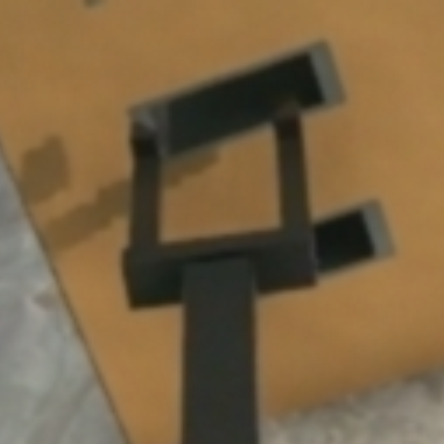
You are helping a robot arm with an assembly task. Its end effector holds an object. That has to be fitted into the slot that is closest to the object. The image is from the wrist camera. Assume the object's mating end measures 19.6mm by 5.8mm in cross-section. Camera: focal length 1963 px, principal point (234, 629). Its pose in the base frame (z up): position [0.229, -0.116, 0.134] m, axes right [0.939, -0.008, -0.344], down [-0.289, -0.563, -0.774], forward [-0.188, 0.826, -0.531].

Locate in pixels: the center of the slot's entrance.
(236, 105)
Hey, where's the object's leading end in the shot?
(217, 133)
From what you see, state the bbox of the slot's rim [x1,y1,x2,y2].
[147, 51, 325, 157]
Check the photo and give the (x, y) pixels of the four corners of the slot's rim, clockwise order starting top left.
(147, 107), (308, 51), (325, 102), (166, 157)
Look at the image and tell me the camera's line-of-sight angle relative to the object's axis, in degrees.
25°
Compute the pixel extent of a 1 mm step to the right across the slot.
8.4
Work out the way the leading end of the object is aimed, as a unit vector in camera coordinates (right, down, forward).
[-0.01, -0.63, 0.78]
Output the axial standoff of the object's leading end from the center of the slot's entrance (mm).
9.5 mm
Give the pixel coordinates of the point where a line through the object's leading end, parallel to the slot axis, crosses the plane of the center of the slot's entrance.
(217, 105)
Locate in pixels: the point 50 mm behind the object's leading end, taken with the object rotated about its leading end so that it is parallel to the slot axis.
(218, 320)
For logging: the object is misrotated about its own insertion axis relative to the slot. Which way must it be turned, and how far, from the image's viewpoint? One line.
counterclockwise 12 degrees
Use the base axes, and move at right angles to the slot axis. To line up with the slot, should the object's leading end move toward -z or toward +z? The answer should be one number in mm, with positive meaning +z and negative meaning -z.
-0.8
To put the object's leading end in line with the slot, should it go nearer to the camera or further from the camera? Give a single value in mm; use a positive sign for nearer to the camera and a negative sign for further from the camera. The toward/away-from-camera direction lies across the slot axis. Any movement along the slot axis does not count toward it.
-0.1
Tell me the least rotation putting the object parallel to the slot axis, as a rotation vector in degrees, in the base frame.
[-4, 0, 1]
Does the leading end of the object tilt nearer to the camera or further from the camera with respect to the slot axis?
Nearer
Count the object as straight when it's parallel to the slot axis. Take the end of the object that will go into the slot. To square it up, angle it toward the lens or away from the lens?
Away from the lens
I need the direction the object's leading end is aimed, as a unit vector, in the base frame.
[0.02, 1.00, 0.08]
